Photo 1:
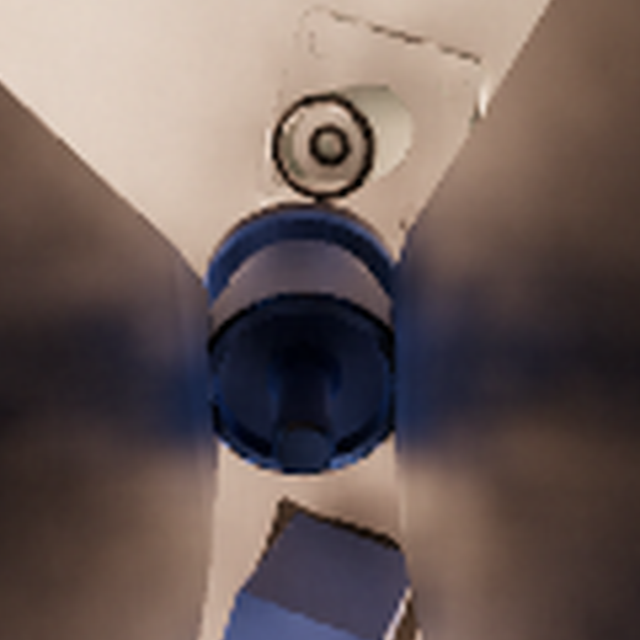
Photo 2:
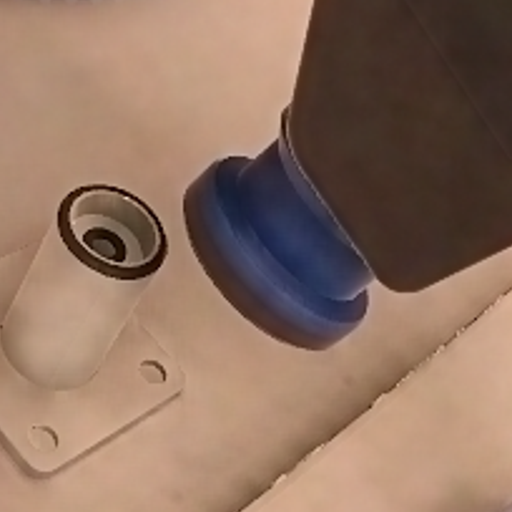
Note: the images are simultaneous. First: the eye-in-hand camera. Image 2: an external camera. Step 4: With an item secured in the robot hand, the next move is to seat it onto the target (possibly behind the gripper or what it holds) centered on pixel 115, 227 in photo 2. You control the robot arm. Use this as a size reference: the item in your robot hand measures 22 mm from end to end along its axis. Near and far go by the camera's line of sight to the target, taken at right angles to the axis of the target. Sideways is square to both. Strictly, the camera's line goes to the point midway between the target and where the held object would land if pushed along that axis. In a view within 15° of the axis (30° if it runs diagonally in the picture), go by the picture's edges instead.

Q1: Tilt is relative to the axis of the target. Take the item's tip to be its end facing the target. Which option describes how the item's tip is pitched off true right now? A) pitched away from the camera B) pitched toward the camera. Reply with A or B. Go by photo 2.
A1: B
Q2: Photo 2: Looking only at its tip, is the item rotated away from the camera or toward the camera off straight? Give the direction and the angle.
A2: Toward the camera, 15.4°
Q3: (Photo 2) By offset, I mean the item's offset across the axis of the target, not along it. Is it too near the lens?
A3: Yes
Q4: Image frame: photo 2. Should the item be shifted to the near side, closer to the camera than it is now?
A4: No
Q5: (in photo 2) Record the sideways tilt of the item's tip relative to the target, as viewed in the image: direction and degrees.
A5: Left, 13.3°
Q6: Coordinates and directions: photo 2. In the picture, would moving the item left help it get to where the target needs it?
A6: Yes
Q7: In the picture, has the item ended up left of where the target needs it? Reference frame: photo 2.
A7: No
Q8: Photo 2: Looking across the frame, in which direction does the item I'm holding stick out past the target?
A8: To the right.
